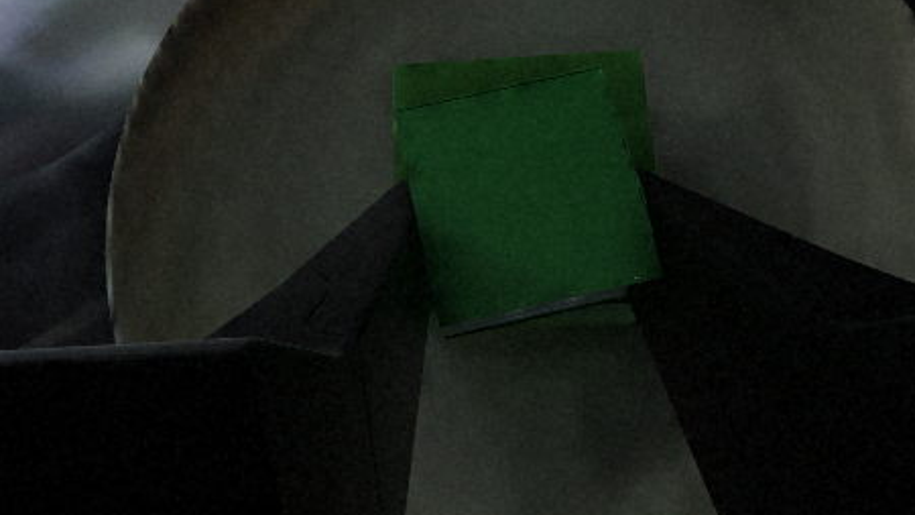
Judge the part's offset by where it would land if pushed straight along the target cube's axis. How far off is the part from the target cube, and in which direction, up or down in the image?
12 mm down

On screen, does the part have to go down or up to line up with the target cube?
Up

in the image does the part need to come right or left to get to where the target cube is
right

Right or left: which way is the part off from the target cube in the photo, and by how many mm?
Left, 3 mm

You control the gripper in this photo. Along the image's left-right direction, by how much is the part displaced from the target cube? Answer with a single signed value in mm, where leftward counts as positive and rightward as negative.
+3 mm

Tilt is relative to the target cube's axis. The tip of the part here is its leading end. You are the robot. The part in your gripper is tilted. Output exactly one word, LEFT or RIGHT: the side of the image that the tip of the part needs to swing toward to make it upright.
RIGHT

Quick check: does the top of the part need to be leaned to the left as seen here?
Yes.

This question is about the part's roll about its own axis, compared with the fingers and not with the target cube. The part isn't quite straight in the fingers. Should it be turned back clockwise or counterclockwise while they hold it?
It should be turned back clockwise, 10 degrees.

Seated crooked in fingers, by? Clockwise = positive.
-10°

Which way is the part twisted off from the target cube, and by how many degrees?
Counterclockwise, 11°
